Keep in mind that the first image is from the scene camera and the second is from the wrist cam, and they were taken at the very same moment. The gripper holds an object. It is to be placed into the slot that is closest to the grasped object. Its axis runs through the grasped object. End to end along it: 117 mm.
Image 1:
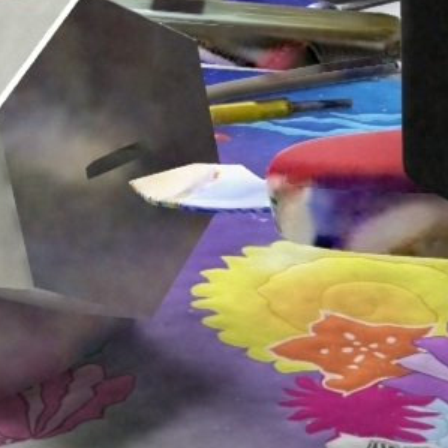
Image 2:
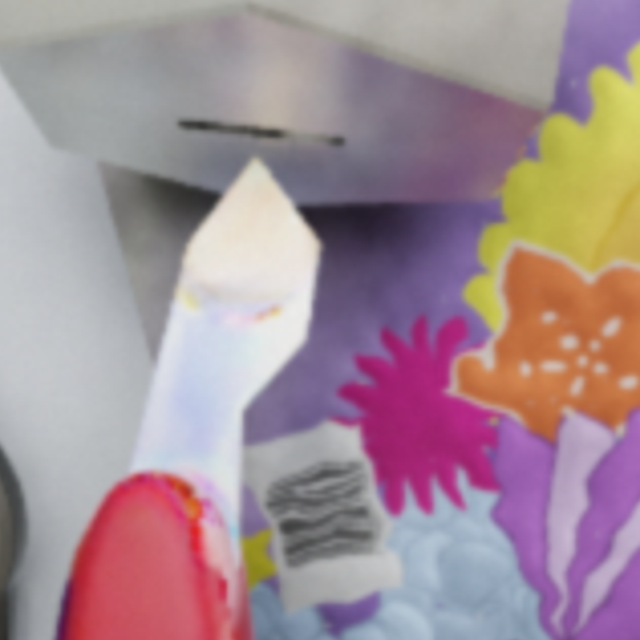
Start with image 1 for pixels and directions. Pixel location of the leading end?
(129, 183)

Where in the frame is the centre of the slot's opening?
(119, 157)

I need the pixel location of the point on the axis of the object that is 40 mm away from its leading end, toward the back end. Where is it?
(355, 183)

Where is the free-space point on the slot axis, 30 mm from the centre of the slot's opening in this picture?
(273, 155)

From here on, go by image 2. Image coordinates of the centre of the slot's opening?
(260, 132)

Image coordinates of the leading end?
(257, 157)

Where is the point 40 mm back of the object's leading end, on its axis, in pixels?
(219, 569)

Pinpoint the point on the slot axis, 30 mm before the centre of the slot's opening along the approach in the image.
(206, 449)

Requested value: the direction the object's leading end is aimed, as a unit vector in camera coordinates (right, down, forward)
[0.09, -1.00, -0.01]

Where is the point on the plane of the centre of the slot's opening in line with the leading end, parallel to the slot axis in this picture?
(259, 145)

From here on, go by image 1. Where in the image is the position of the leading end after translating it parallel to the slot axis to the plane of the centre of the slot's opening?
(124, 183)

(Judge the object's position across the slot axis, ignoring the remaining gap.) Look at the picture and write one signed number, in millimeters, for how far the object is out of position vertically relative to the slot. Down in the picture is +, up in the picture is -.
+4.1 mm

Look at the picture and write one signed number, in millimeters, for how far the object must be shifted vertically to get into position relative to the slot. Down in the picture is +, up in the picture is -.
-4.1 mm

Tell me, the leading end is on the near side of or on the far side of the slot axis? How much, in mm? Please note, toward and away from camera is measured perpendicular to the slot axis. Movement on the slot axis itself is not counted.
far side, 1.0 mm

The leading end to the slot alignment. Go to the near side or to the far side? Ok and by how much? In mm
near side, 1.0 mm

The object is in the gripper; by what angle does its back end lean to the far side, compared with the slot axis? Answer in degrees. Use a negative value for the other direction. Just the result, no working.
4.4
